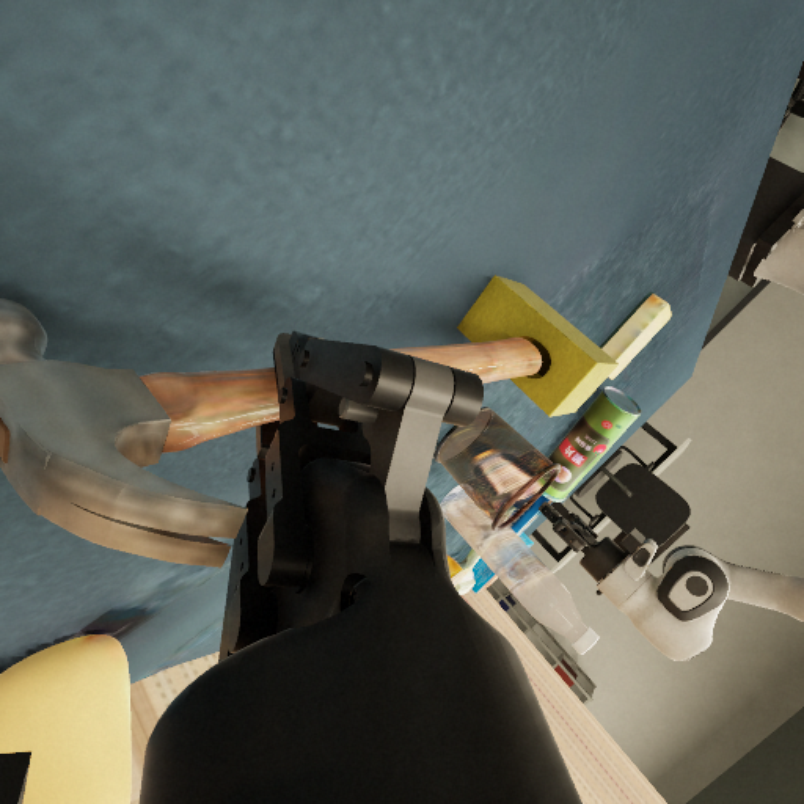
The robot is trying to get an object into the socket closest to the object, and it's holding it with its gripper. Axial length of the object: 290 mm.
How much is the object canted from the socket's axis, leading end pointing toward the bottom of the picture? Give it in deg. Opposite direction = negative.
-6
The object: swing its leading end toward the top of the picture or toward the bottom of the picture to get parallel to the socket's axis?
Down
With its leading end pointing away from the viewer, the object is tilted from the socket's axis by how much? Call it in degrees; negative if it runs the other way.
-1
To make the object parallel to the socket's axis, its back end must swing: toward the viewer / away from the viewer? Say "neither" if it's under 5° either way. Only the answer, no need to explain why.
neither
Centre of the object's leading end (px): [523, 355]
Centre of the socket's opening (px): [529, 357]
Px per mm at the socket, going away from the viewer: 1.4
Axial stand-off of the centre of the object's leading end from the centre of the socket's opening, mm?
Hard to tell at this size: probably 0 to 28 mm. A closer look would settle it.
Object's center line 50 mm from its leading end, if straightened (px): [488, 353]
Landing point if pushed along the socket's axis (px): [528, 356]
